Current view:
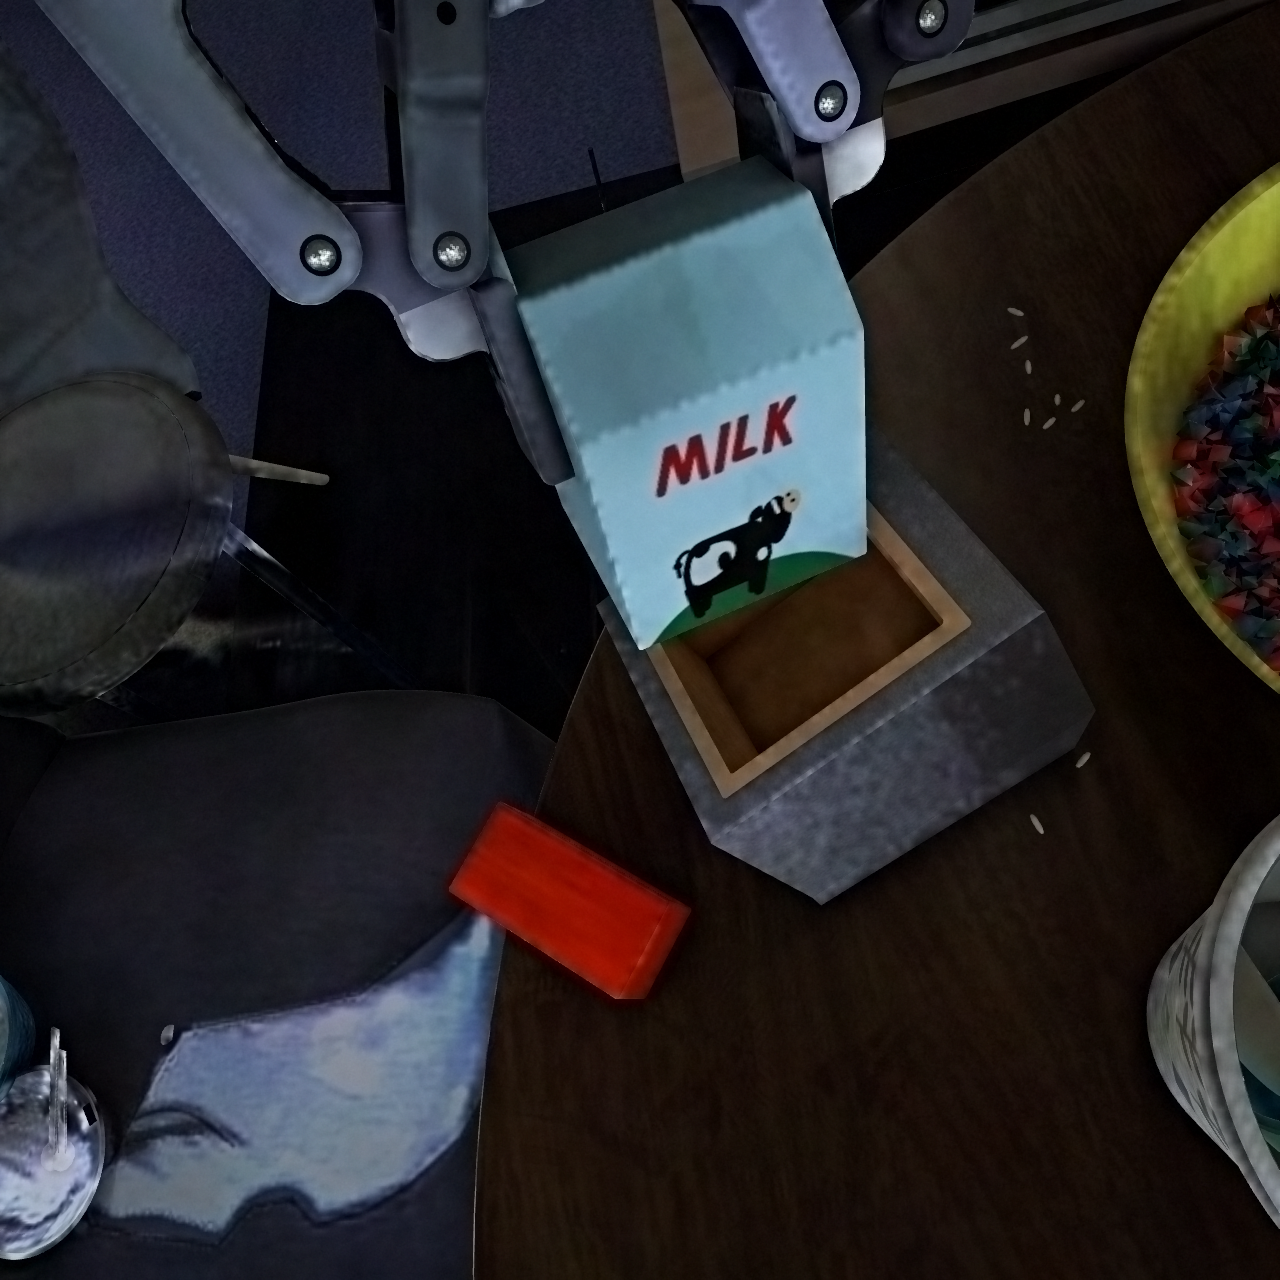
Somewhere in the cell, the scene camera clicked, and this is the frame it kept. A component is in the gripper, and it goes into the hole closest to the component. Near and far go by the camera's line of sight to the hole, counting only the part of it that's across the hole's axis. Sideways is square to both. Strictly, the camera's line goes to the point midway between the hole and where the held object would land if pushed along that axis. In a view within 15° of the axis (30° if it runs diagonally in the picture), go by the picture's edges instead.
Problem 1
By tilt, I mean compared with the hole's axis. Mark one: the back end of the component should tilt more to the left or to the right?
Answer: left
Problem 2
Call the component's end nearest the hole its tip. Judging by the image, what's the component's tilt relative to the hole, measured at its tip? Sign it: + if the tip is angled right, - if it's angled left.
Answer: -23°
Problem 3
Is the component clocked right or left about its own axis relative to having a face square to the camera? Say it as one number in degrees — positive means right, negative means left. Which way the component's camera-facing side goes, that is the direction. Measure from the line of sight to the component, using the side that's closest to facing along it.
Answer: 16
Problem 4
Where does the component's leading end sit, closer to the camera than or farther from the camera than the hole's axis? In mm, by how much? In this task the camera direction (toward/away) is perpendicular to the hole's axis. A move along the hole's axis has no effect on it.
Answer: farther, 8 mm
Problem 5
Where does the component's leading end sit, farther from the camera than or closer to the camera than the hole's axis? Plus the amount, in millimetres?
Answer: farther, 8 mm
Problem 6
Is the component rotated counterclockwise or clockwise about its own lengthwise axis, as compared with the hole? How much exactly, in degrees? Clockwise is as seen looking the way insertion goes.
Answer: counterclockwise, 1°
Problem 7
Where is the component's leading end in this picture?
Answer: (704, 528)
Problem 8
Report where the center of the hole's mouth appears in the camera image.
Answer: (777, 614)
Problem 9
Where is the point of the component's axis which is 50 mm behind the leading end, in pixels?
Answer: (666, 332)
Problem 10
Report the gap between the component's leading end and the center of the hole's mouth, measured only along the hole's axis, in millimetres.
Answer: 30 mm
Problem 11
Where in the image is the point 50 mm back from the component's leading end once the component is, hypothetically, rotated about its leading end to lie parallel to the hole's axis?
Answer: (572, 391)
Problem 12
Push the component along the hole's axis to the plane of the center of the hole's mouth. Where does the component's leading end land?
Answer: (763, 588)
